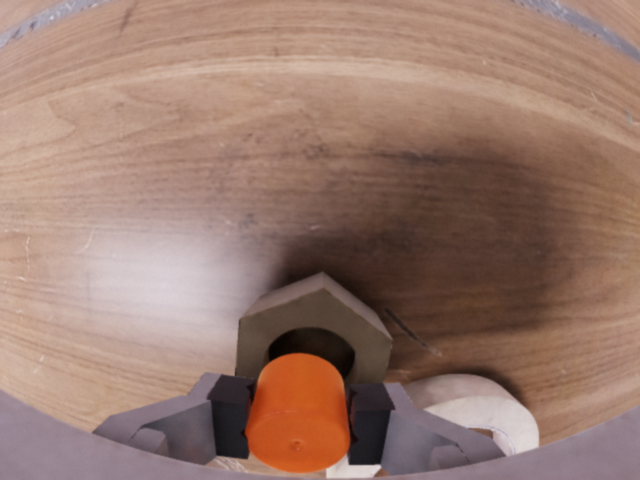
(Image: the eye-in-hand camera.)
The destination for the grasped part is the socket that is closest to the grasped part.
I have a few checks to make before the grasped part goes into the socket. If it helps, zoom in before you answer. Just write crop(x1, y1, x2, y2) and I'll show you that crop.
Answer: crop(200, 260, 420, 480)
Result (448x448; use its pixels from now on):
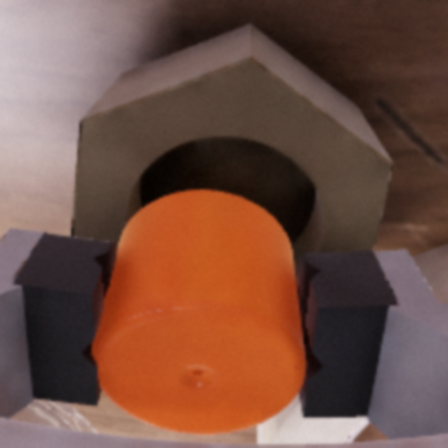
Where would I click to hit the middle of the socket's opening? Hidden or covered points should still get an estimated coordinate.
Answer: (224, 229)
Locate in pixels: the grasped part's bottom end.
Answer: (205, 261)
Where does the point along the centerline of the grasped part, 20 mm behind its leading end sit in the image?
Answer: (198, 354)
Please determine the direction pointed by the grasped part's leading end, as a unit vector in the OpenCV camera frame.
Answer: [-0.01, -0.19, 0.98]
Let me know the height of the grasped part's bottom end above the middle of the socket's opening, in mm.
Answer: 7.7 mm
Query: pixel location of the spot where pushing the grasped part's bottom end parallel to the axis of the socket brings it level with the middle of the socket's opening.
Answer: (208, 239)
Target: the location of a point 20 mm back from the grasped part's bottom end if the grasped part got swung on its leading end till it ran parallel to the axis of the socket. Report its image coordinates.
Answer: (195, 336)
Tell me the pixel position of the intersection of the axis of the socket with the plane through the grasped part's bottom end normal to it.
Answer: (223, 251)
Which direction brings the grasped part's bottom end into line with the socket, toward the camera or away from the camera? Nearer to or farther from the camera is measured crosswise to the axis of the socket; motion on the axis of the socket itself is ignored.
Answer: Toward
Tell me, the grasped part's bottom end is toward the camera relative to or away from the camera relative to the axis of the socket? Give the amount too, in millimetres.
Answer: Away, 2.2 mm
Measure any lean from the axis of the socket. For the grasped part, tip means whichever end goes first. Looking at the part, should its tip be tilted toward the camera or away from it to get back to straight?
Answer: away
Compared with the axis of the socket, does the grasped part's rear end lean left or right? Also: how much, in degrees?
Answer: Right, 1.9°
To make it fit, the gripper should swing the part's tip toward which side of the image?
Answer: Right
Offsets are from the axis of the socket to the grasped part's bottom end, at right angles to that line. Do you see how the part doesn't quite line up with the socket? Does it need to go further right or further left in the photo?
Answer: It needs to go further right.
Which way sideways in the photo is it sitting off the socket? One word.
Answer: left
